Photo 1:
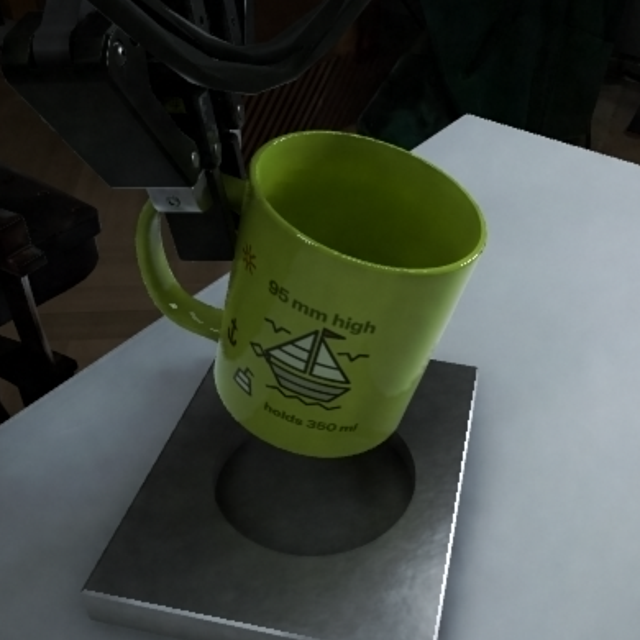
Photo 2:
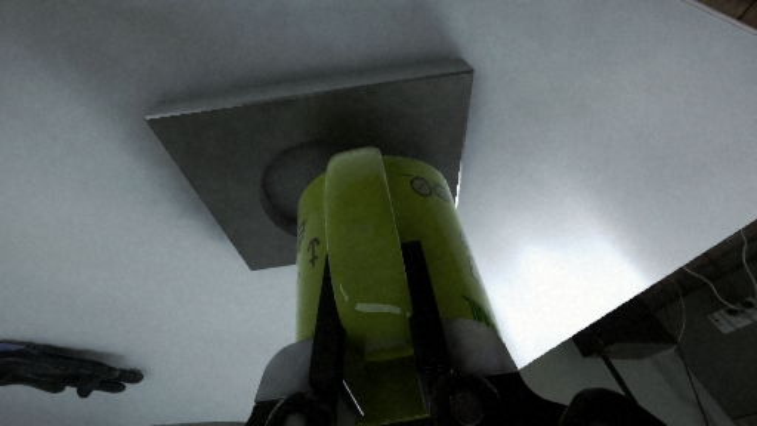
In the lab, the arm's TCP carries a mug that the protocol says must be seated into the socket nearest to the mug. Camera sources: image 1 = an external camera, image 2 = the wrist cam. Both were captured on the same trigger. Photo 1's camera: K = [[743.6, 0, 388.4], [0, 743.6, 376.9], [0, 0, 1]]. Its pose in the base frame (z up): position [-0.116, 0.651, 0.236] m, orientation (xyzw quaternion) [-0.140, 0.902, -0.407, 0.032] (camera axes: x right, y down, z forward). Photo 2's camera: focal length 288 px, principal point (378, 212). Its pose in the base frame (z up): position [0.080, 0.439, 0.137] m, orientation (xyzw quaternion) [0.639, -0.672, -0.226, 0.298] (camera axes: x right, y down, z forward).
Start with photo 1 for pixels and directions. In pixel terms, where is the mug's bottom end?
(312, 381)

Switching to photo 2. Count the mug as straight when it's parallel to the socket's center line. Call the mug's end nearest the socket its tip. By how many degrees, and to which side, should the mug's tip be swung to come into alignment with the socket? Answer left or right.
2 degrees, right

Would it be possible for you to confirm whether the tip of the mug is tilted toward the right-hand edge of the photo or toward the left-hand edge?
It is tilted toward the left-hand edge.

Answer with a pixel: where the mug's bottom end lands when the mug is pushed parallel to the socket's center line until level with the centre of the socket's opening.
(370, 182)

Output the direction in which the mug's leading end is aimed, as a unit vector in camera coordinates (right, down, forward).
[-0.14, -0.83, 0.54]

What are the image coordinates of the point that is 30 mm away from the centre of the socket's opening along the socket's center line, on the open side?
(328, 233)

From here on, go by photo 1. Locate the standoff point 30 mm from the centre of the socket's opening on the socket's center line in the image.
(314, 421)

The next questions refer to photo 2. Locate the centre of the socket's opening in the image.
(329, 199)

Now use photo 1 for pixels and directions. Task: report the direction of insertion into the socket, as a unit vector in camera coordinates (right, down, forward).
[-0.06, 0.74, 0.67]

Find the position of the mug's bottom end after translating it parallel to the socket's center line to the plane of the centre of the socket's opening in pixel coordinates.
(312, 421)

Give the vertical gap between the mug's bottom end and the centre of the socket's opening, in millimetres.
24.4

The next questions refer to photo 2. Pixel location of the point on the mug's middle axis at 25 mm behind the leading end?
(381, 248)

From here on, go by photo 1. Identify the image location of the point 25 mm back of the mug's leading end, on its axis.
(325, 340)

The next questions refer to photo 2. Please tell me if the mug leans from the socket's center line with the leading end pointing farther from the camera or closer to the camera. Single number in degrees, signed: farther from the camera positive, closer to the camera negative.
-13

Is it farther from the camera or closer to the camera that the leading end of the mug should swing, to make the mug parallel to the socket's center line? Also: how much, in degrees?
13° farther

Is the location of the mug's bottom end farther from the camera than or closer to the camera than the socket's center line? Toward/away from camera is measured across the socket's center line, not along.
closer

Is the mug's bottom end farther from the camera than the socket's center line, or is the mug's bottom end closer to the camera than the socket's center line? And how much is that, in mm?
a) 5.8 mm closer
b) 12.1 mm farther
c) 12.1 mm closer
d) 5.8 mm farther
c

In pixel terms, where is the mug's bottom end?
(374, 208)

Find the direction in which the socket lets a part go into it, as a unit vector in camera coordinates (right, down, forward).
[-0.11, -0.68, 0.72]

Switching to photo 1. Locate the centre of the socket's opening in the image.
(315, 470)

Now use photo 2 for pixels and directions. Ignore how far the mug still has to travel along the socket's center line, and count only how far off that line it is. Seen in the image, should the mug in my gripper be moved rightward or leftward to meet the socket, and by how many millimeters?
Leftward, 26.9 mm

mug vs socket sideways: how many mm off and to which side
26.9 mm, right

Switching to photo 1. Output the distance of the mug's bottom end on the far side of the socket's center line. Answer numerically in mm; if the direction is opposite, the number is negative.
29.5

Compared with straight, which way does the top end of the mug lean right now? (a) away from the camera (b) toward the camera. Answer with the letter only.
b

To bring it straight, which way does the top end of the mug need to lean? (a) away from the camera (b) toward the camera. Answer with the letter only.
a
